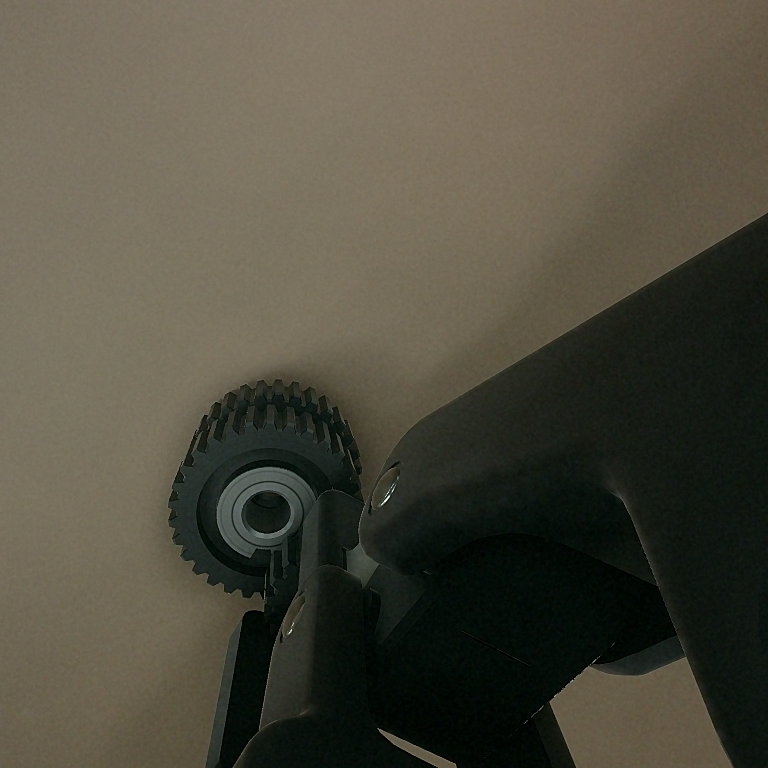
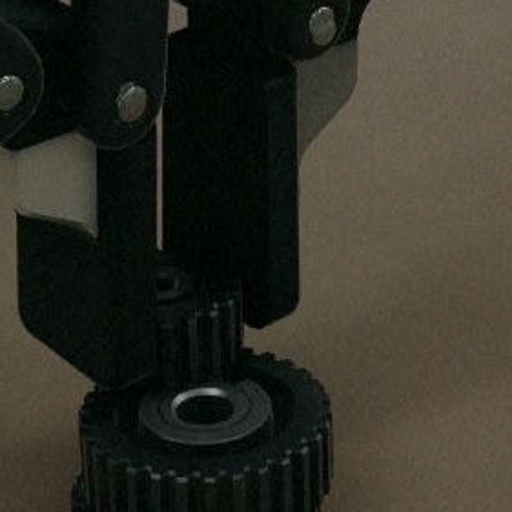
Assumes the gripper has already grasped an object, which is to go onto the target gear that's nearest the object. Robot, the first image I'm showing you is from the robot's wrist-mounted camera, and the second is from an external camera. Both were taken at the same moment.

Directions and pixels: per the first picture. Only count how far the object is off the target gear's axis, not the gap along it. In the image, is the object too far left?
No

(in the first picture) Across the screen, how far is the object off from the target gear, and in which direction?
10 mm to the right

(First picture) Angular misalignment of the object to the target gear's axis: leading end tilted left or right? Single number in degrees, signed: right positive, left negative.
0.4

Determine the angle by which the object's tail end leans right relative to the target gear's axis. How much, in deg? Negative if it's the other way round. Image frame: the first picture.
-0.4

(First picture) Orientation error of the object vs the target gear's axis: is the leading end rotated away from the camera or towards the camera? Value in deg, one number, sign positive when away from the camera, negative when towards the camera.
0.3

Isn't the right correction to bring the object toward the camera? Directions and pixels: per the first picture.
Yes

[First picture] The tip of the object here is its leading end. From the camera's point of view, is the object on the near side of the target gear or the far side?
The far side.
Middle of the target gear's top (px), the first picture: (268, 514)
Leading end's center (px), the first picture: (330, 577)
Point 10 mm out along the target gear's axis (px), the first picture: (267, 542)
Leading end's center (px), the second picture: (161, 345)
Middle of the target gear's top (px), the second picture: (204, 406)
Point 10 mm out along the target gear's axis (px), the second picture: (201, 337)
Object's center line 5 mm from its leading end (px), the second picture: (159, 312)
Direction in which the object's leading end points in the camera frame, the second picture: [0.03, 0.92, 0.39]
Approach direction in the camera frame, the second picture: [0.04, 0.92, 0.38]
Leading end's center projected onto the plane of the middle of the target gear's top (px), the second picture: (161, 348)
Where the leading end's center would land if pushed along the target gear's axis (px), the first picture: (330, 575)

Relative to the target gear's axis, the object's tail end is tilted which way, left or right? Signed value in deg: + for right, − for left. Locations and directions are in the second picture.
0.3
